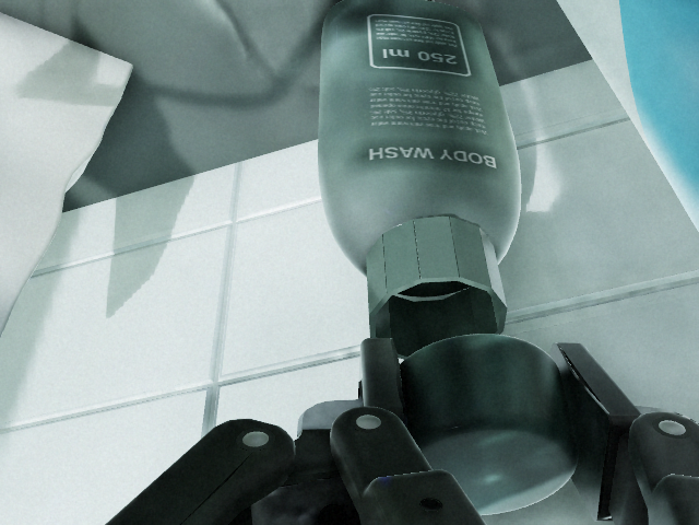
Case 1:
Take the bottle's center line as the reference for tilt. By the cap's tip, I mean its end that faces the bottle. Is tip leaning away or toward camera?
away

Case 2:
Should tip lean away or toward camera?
toward

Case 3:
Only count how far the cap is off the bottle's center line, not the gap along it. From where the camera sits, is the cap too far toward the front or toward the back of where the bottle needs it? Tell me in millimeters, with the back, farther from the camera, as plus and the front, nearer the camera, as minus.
+3 mm

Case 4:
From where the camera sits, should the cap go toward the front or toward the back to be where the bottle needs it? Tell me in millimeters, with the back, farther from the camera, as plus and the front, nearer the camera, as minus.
-3 mm

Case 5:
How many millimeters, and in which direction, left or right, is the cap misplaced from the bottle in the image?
6 mm, right

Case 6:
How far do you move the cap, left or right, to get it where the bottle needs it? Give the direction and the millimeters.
6 mm left

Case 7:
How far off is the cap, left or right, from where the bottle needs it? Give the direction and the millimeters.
6 mm right
